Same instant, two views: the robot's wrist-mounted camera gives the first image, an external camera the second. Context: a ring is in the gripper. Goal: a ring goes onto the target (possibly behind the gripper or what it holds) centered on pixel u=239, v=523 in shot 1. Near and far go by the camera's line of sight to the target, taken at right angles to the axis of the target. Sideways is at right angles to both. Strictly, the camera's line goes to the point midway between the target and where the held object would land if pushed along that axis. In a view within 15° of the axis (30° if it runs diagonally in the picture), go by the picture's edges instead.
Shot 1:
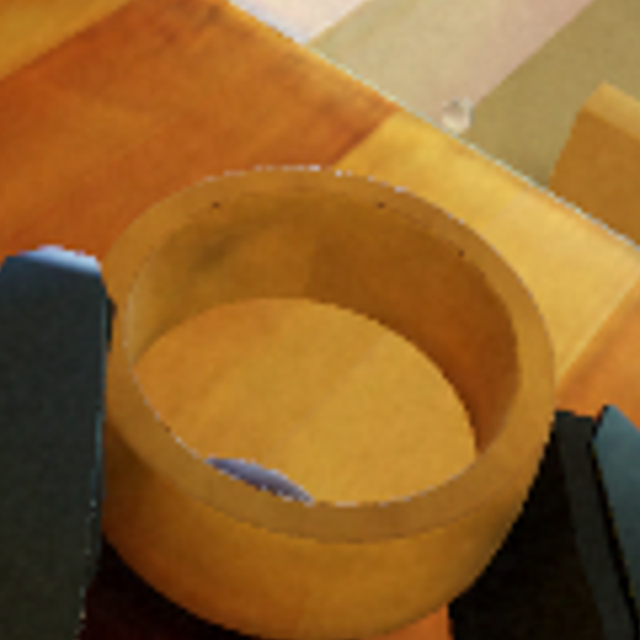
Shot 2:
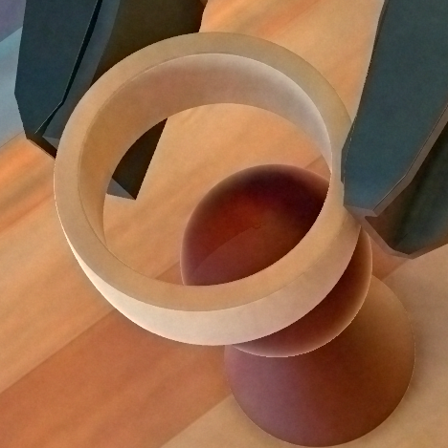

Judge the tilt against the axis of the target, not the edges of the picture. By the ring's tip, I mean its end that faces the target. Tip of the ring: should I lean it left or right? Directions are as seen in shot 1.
Left.
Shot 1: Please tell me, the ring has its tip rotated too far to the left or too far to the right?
Too far to the right.
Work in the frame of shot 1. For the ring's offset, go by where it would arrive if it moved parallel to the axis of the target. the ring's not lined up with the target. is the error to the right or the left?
to the right
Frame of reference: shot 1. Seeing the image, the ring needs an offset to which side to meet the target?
The left
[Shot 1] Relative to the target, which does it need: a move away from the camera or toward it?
toward
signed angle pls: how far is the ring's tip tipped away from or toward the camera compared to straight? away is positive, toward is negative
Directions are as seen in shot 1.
+2.6°
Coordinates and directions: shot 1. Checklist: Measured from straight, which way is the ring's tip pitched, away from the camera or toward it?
The tip is pitched 2.6° away from the camera.
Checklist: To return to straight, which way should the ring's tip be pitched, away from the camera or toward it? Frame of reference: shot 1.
The tip should be pitched 2.6° toward the camera.
